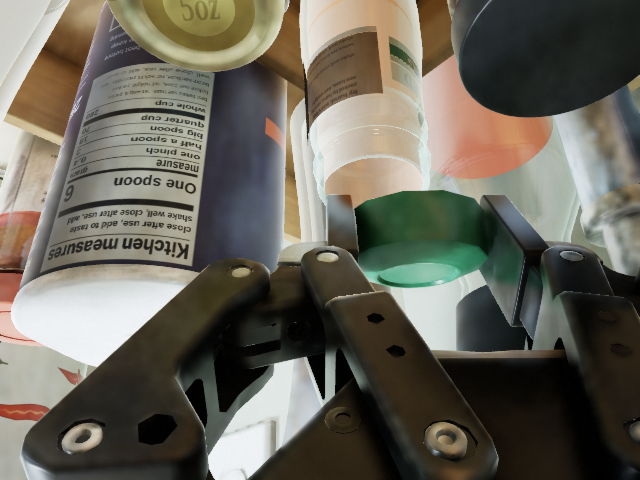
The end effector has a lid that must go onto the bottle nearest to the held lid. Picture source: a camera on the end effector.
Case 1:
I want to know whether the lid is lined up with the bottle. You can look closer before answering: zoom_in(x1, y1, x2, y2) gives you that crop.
zoom_in(250, 50, 590, 390)
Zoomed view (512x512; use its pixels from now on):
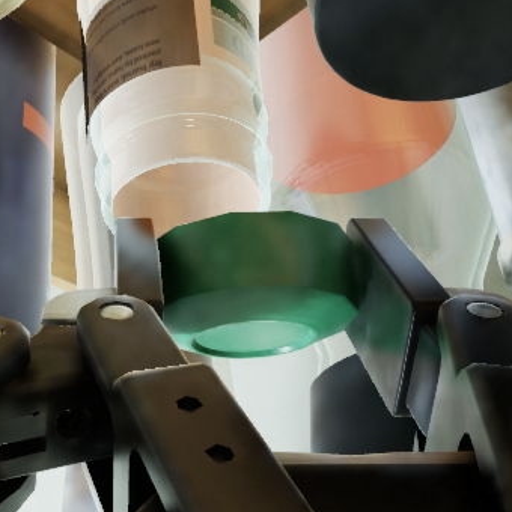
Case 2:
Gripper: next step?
Tilt the lid's tail end 10° towards the camera, pivoting on its leading end. Move the lid 11 mm left. Then guide it straight on.
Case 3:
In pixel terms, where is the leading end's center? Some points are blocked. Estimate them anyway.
x=244, y=255
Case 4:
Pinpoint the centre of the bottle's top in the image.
x=186, y=210
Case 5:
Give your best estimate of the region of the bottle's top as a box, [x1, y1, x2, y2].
[102, 156, 271, 255]
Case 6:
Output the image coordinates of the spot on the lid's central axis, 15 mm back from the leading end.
x=250, y=328
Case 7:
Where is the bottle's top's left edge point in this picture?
x=102, y=220
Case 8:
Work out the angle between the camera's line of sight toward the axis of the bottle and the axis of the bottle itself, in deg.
54°
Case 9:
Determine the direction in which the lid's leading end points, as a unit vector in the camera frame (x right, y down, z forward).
[-0.02, -0.93, 0.36]
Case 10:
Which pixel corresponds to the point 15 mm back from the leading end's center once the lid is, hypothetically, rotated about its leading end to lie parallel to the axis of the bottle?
x=253, y=322
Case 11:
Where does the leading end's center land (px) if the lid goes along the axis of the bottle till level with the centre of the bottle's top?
x=238, y=204
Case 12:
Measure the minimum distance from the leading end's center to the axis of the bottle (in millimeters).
11 mm
